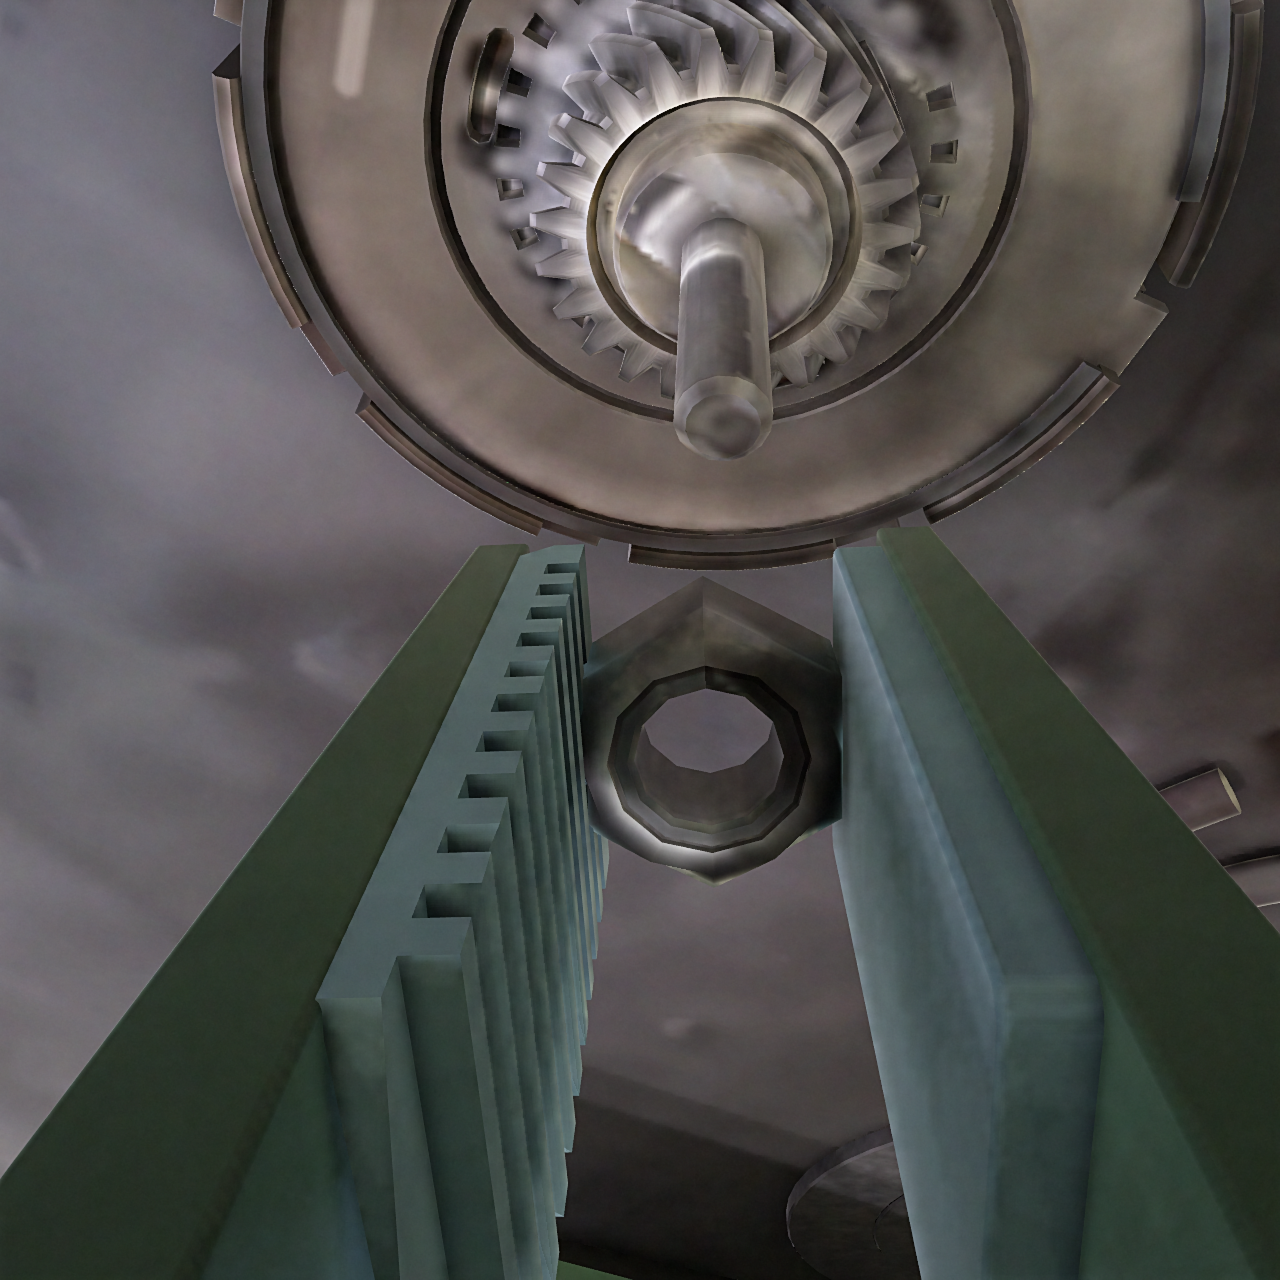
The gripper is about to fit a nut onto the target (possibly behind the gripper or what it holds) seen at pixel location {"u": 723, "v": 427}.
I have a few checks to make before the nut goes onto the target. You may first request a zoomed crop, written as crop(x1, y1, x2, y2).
crop(380, 310, 1030, 960)
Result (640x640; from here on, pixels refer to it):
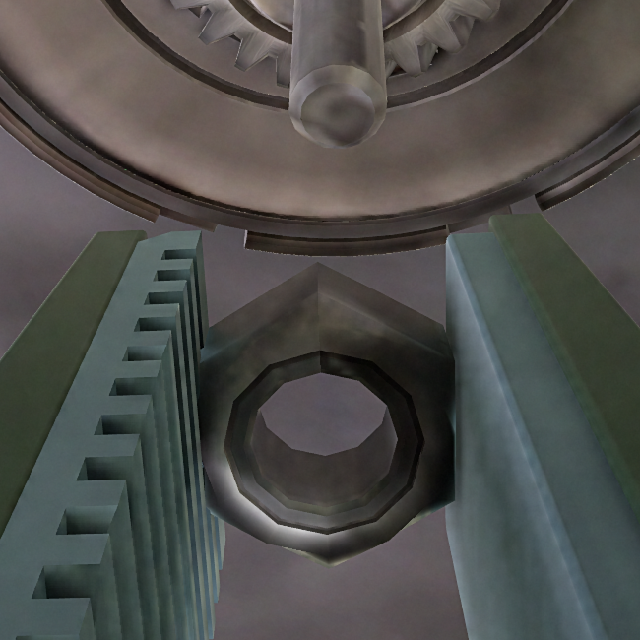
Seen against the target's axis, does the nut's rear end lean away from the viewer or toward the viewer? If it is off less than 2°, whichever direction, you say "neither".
toward
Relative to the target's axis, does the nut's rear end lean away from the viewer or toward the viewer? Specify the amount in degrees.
toward, 24.4°
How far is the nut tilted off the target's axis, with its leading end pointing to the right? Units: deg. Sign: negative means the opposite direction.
-0.8
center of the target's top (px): (337, 115)
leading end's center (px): (322, 394)
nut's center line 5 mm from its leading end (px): (323, 423)
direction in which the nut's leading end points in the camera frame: [0.05, -0.32, 0.95]
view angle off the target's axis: 32.9°
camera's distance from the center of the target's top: 10.9 cm
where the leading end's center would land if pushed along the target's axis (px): (325, 115)
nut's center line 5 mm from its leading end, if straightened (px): (322, 449)
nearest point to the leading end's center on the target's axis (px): (339, 394)
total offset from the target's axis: 1 mm
